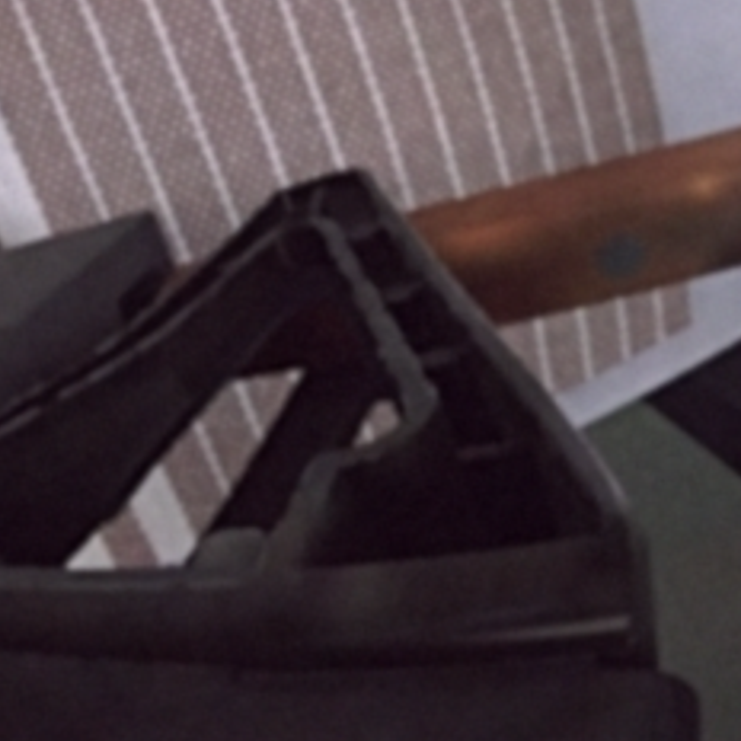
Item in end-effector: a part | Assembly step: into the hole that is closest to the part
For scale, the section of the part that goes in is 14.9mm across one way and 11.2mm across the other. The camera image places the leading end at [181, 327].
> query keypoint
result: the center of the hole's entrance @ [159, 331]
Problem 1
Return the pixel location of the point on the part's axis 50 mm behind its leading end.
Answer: [545, 252]
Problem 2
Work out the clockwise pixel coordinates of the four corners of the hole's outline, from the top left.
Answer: [114, 301], [157, 260], [199, 357], [161, 405]
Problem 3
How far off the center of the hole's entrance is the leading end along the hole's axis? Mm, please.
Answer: 3 mm
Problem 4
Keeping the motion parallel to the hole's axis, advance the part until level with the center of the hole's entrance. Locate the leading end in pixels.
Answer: [166, 329]
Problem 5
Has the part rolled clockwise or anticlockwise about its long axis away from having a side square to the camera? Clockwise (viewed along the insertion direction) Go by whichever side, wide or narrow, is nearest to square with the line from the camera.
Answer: Anticlockwise
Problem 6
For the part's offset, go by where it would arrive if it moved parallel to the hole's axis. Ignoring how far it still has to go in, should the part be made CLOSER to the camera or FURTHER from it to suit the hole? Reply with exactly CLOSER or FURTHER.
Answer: CLOSER
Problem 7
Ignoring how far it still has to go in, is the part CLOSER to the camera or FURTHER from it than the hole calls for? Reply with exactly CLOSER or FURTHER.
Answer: FURTHER
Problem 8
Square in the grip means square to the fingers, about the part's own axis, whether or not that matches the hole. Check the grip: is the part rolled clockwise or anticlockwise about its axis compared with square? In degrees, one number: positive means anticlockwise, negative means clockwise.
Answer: -2
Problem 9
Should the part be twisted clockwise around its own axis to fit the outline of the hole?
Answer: Yes
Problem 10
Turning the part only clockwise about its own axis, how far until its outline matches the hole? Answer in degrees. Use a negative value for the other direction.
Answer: +12
